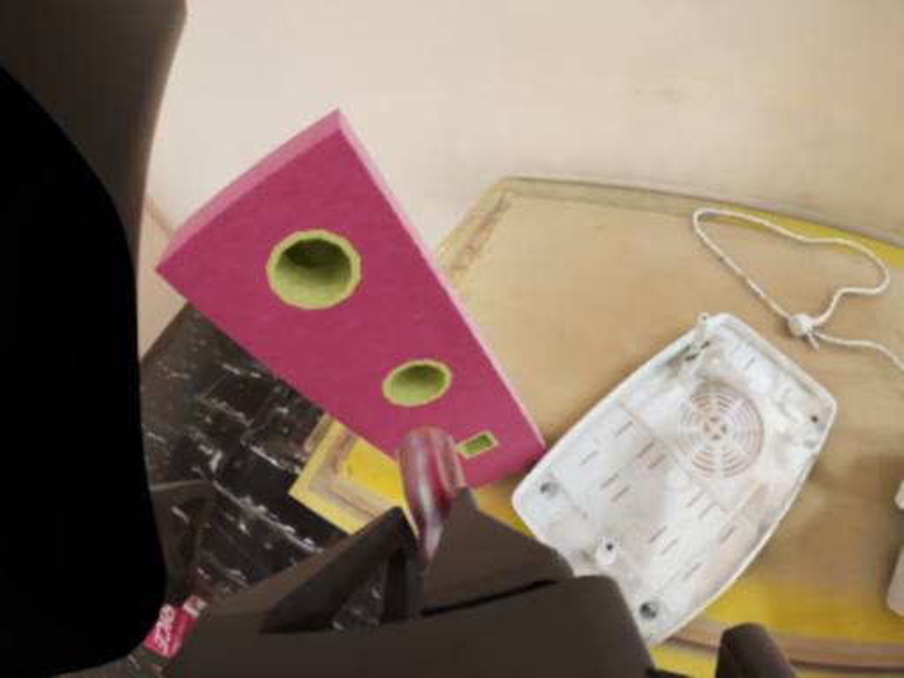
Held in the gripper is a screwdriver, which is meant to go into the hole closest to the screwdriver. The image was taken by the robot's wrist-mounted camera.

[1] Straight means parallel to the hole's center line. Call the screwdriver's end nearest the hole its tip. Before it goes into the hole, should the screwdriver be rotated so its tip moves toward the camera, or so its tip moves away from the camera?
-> It should be rotated so its tip moves away from the camera.

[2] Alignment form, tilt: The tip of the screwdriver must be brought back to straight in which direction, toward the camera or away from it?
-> The tip must be brought back 4.9° away from the camera.

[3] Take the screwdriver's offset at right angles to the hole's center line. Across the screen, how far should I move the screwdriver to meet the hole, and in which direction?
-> 3.2 mm to the right

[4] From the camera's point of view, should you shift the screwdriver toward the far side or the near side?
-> The far side

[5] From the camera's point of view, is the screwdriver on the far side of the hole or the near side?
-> The near side

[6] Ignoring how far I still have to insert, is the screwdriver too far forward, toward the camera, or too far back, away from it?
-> It's too far forward.
